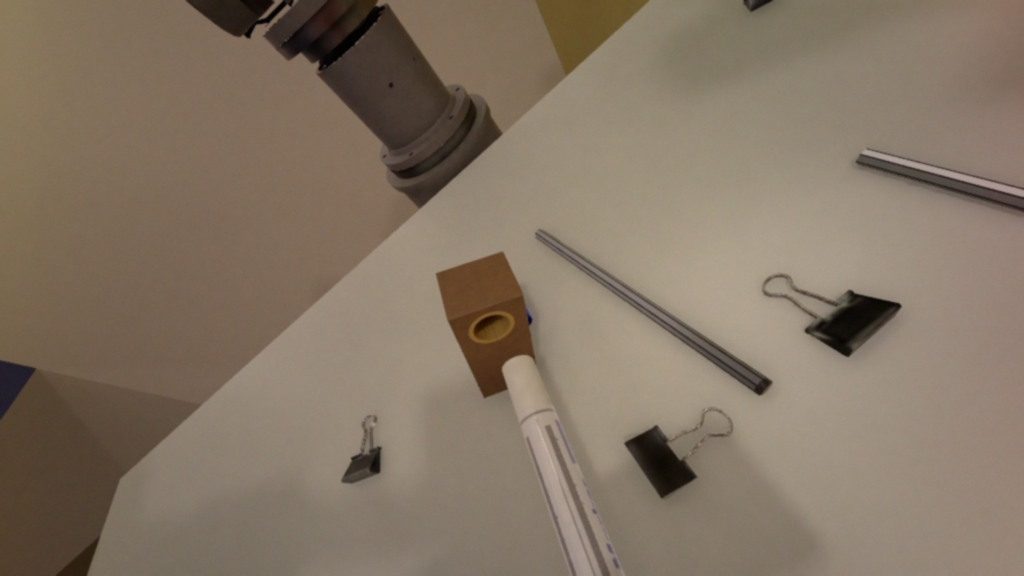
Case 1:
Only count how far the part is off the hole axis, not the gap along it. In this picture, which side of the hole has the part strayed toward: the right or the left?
It has strayed toward the right.
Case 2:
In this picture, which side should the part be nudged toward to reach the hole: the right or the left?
It should be nudged toward the left.
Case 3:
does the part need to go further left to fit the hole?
yes
